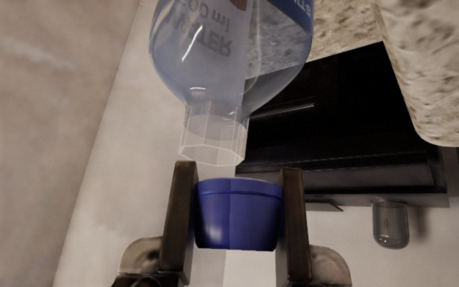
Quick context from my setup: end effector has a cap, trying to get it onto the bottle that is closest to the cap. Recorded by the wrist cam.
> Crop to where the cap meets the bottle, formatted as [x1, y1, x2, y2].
[110, 57, 340, 287]
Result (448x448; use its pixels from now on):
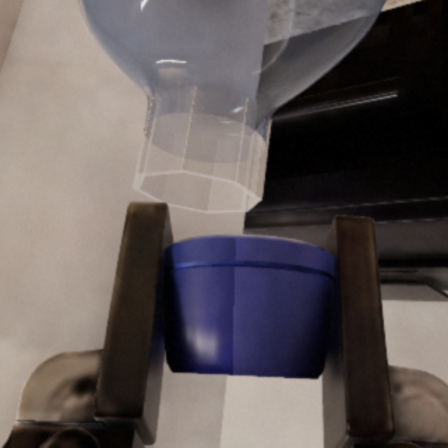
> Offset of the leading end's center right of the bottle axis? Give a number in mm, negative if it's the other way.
12
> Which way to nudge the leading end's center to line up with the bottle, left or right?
Left
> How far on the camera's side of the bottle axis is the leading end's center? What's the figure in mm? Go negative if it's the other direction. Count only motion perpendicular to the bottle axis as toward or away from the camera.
3
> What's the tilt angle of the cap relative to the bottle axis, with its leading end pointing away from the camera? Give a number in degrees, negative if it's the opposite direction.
0
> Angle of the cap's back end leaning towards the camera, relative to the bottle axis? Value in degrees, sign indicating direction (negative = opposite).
0
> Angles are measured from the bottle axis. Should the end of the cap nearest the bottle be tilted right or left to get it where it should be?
right
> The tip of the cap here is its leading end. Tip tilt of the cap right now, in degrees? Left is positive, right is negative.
+5°
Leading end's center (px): (249, 252)
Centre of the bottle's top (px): (196, 194)
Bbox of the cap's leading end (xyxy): [164, 232, 334, 268]
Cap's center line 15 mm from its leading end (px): (245, 336)
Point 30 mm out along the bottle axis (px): (171, 351)
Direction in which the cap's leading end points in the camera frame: [0.05, -0.94, 0.34]
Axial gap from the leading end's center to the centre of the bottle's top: 11 mm
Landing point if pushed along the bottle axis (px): (255, 196)
